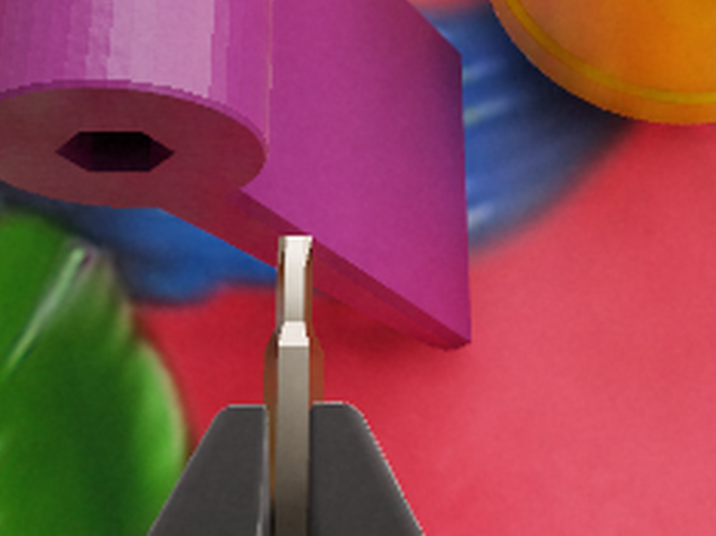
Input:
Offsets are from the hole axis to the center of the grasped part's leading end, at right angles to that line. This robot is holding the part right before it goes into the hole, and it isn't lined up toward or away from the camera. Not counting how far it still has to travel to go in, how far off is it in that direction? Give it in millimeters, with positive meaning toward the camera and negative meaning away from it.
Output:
+9.8 mm
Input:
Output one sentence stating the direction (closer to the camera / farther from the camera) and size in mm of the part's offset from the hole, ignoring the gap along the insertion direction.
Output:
The part is 9.8 mm closer to the camera.
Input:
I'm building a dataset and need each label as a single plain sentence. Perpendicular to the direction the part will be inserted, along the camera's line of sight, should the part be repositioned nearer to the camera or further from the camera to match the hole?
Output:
It should be repositioned further from the camera.
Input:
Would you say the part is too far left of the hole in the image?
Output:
No
